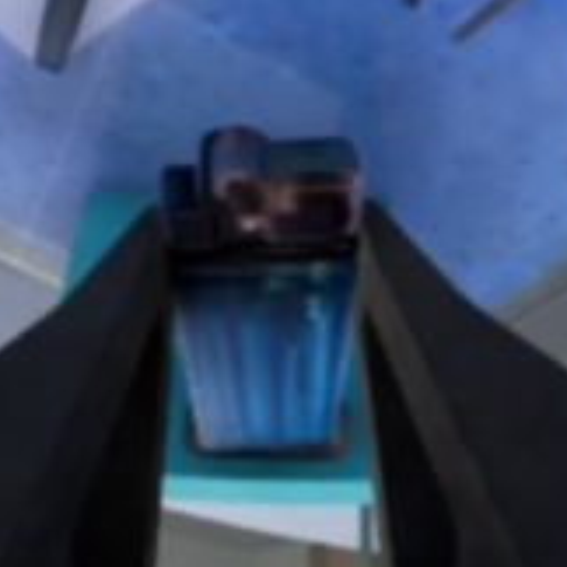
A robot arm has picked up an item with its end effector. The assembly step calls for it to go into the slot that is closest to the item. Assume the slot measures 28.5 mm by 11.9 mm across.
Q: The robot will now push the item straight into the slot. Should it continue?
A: No. Twist the item 5° clockwise, as seen from its back end. Then slide it straight in.
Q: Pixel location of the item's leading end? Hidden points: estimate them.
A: [266, 427]
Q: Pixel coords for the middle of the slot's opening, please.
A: [267, 429]
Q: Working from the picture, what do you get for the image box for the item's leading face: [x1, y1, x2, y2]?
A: [200, 402, 333, 452]
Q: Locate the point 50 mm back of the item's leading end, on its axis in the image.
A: [263, 304]
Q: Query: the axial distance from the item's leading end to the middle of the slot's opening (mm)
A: 1 mm
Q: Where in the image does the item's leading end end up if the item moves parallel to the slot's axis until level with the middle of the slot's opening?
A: [266, 430]
